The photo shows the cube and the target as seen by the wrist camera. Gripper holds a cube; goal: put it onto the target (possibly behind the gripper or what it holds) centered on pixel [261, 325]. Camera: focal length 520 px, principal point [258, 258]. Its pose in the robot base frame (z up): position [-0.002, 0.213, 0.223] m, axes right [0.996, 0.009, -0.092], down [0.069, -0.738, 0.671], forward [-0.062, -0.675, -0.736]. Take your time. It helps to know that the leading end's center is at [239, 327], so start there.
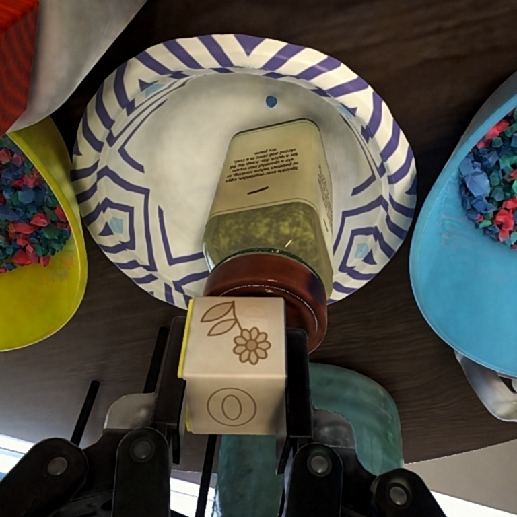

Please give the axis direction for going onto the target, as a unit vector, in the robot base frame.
[0.00, 0.00, -1.00]
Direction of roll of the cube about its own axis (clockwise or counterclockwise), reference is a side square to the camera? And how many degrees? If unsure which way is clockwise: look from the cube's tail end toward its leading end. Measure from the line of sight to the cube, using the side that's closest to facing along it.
counterclockwise, 4°
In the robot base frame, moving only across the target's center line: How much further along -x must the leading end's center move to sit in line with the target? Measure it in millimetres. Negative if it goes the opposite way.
-7.0
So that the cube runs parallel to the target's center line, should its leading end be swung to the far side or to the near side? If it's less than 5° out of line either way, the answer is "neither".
neither
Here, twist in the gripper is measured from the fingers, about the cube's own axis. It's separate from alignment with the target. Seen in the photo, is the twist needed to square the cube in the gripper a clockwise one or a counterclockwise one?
It's a clockwise twist.
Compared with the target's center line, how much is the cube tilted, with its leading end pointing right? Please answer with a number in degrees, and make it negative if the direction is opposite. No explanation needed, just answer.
-4
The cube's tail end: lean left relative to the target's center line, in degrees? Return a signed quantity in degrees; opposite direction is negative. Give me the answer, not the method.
-4
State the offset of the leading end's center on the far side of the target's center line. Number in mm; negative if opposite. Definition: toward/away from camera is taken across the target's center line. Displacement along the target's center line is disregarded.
-2.8
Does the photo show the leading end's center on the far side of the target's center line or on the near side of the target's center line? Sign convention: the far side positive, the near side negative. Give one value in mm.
-2.8
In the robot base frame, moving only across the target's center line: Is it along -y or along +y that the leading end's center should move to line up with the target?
-y
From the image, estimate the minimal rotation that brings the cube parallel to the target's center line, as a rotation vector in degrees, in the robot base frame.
[1, -4, 0]
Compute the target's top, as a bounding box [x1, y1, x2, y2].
[197, 279, 327, 364]
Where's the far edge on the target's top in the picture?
[255, 364]
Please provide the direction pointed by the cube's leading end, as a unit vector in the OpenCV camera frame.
[0.02, -0.66, 0.75]
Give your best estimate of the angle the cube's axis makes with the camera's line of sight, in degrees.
49°
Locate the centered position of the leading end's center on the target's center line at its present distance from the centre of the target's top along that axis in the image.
[260, 335]
